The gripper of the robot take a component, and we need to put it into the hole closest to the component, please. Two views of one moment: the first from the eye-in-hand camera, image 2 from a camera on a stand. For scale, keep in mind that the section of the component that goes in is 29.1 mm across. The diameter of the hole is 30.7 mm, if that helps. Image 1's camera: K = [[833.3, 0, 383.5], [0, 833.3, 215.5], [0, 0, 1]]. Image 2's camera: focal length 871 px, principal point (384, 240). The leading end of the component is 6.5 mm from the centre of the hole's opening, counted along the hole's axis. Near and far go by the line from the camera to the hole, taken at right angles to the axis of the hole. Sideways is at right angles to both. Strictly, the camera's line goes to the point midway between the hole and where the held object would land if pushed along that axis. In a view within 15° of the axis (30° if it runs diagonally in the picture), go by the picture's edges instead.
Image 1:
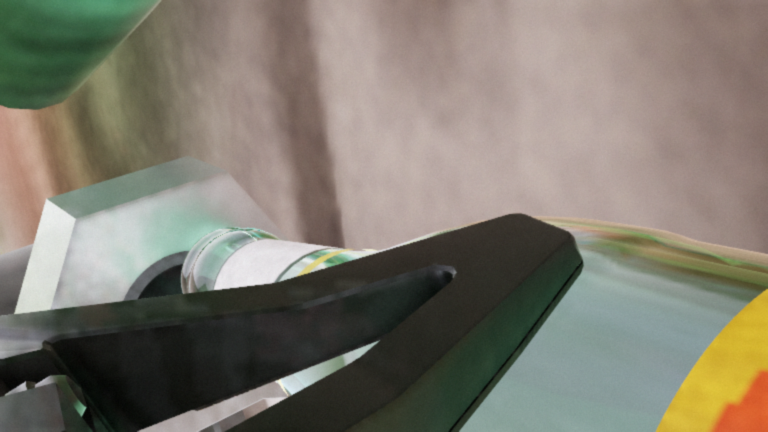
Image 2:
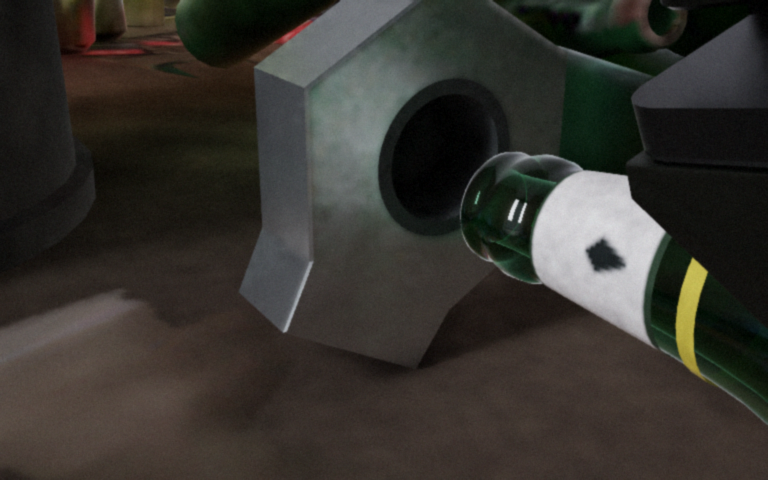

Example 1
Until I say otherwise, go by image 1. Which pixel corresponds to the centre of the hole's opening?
(185, 316)
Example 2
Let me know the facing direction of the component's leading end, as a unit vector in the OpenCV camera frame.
[-0.57, -0.14, 0.81]
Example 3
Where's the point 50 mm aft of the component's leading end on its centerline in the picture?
(316, 317)
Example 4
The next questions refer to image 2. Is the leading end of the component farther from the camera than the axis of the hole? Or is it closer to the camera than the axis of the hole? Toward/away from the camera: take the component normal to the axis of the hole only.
farther
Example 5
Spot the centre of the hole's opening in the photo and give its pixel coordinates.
(446, 159)
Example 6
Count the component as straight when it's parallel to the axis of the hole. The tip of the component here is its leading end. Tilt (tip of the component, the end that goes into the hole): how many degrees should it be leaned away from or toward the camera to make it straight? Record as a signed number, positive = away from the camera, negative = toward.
4°
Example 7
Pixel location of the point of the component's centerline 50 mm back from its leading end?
(678, 267)
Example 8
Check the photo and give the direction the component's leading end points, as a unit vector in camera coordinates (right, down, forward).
[-0.61, -0.28, 0.74]
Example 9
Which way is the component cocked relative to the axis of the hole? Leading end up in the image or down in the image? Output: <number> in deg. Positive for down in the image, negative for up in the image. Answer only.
4
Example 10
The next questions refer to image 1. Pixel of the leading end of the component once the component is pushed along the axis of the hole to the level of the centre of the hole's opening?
(213, 267)
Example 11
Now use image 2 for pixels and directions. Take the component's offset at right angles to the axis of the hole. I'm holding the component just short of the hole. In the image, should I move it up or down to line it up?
up
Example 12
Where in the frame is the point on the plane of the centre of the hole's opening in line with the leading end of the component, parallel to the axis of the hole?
(480, 196)
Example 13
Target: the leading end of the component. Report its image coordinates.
(497, 204)
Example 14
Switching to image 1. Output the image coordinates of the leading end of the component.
(224, 274)
